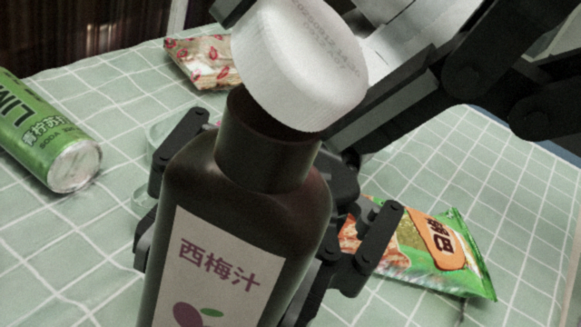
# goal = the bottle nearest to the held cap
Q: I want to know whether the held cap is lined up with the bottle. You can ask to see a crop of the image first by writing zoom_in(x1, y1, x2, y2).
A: zoom_in(170, 0, 400, 230)
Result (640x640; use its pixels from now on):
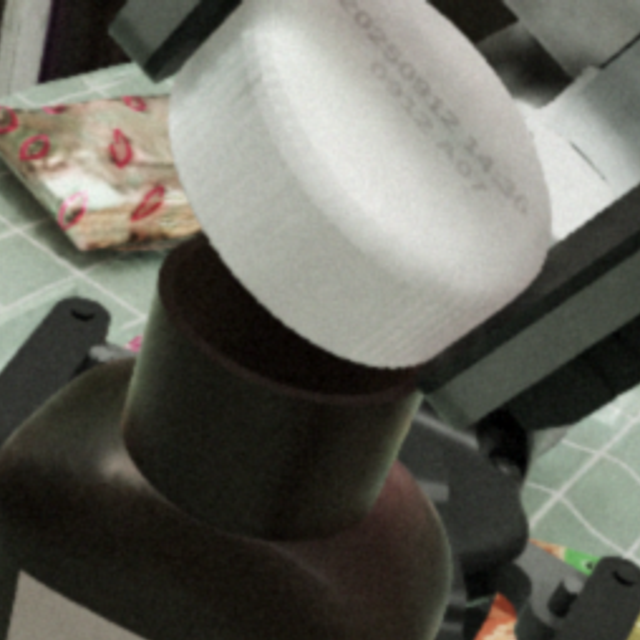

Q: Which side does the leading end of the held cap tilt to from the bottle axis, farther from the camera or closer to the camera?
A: farther

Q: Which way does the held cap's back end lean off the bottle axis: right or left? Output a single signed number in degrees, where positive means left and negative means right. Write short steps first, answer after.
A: Leading end at [324, 201]
10 mm back along its center line: [385, 148]
If it were straight, that would be at [351, 119]
The difference has a component of 40.7 px right
At about 9.55 px/mm, that's 40.7 / 9.55 = 4.3 mm
Its back end leans asin(4.3 / 10) = 25° that way, so its leading end points left
Answer: -25

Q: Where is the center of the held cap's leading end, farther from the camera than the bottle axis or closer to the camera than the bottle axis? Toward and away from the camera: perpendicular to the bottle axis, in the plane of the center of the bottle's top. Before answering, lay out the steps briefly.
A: Leading end at [324, 201], bottle at [301, 310]
Gap along the axis ≈ 15.8 mm
Pushed straight on, it lands at [286, 317]
Its miss has a component of 11.2 px closer to the camera
Scale that way ≈ 4.58 px/mm
Offset = 11.2 / 4.58 = 2.4 mm
Answer: closer
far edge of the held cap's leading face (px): [369, 107]
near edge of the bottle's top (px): [274, 392]
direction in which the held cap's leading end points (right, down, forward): [-0.64, 0.43, 0.64]
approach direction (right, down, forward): [-0.29, 0.74, 0.61]
